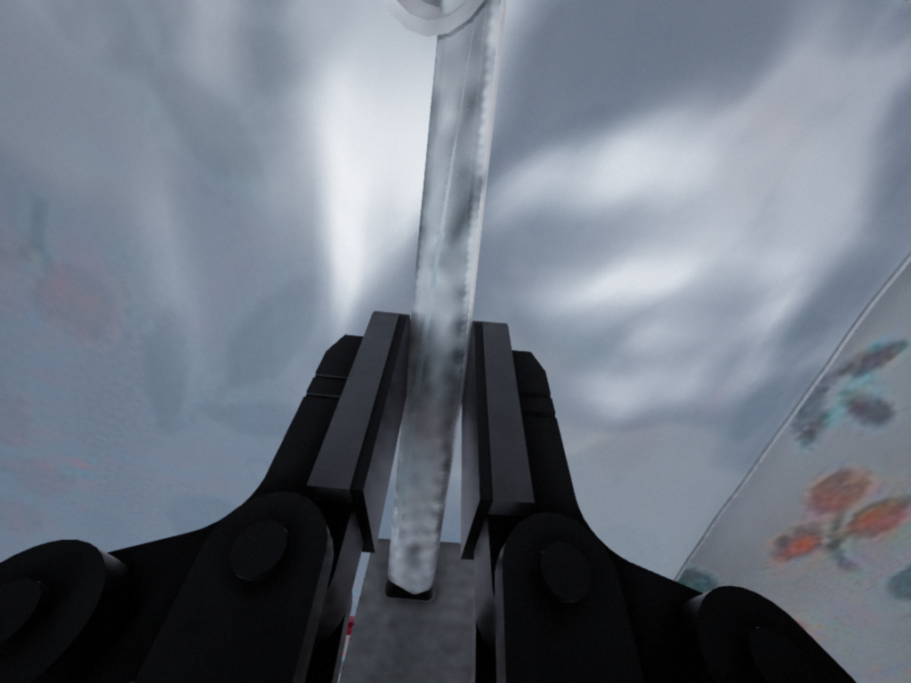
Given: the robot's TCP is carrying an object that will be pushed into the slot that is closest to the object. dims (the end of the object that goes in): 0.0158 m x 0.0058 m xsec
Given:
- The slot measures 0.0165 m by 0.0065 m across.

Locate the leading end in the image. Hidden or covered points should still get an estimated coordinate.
(410, 585)
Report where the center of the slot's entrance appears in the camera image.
(409, 588)
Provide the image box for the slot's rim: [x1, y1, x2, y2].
[384, 577, 433, 600]
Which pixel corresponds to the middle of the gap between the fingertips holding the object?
(435, 373)
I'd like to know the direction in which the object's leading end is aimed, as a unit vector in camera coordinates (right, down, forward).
[-0.12, 0.88, 0.47]
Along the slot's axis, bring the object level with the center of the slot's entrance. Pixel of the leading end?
(410, 588)
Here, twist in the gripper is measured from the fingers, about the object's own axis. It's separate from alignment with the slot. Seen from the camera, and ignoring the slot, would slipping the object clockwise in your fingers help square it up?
No
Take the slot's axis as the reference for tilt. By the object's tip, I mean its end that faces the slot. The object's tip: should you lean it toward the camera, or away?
toward
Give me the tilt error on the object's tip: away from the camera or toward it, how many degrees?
Away from the camera, 4.1°
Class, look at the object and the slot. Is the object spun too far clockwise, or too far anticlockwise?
clockwise
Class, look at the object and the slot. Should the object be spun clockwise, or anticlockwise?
anticlockwise
